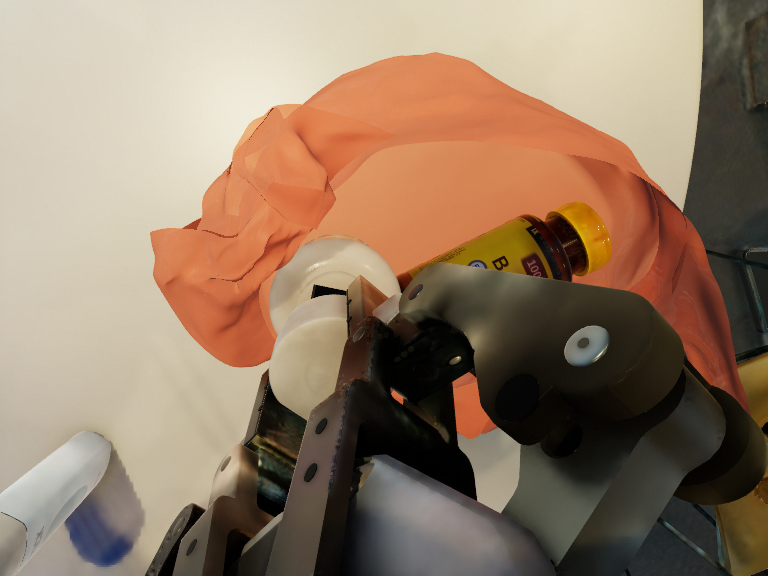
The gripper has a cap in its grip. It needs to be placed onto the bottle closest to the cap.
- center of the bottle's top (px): [336, 317]
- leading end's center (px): [334, 345]
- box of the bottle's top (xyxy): [293, 275, 377, 357]
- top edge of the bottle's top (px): [335, 275]
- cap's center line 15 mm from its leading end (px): [333, 368]
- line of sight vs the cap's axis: 29°
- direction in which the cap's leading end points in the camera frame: [-0.09, -0.38, 0.92]
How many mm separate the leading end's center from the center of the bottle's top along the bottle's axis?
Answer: Can't tell exactly when looking along the axis: about 9 to 26 mm. A side view would help.
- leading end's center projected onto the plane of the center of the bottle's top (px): [335, 336]
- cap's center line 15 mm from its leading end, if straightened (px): [334, 358]
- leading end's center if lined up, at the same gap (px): [335, 325]
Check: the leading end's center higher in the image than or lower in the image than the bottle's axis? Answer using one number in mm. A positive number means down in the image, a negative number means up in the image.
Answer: 7
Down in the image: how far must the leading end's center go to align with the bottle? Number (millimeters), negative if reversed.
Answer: -7
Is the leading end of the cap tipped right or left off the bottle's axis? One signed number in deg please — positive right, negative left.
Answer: 0
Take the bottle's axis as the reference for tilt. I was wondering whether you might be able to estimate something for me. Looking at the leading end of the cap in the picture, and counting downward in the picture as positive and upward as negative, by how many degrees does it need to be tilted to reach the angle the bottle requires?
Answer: +13°
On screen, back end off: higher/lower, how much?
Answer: Lower, 13°
